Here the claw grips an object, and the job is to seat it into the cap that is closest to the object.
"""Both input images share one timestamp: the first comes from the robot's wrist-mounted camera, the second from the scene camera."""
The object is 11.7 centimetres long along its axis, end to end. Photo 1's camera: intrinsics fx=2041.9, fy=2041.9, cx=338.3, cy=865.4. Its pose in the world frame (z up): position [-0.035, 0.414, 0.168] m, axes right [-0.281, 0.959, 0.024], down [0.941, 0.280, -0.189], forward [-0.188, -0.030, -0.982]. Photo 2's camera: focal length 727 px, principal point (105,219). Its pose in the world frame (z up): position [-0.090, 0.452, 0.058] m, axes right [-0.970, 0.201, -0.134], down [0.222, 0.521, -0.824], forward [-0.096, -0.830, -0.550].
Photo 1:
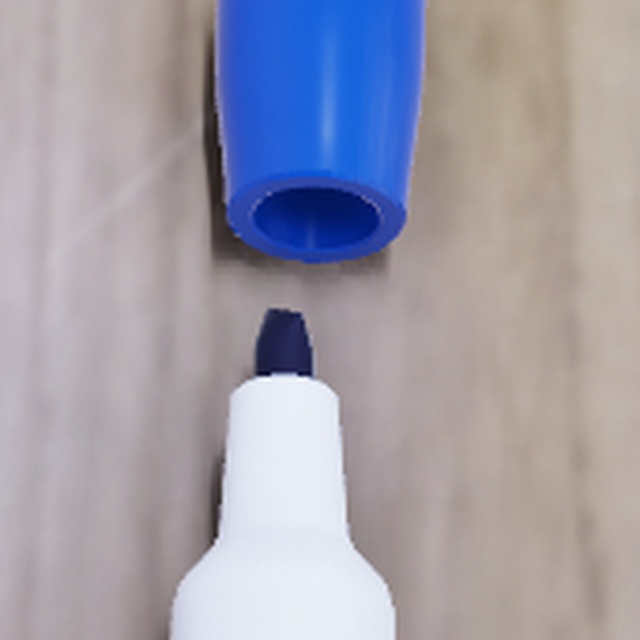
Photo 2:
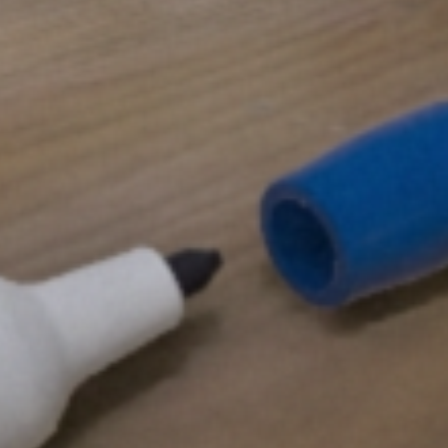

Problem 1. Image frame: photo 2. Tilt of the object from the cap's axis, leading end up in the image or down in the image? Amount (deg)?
Up, 1°

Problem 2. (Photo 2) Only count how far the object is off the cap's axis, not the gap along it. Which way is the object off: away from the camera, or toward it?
away

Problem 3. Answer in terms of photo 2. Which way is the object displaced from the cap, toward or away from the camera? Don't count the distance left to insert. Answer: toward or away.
away
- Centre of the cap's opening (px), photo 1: (316,221)
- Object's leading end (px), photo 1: (278,301)
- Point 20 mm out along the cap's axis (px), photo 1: (310,444)
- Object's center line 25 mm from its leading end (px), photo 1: (276,588)
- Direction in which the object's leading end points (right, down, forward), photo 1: [0.00, -0.98, 0.18]
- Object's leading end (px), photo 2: (227,255)
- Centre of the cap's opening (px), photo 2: (300,245)
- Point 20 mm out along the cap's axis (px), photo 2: (141,316)
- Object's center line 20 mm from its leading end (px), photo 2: (64,331)
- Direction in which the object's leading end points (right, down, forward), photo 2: [0.87, -0.37, 0.32]
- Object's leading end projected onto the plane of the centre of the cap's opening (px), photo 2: (282,231)
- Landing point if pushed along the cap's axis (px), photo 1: (280,218)
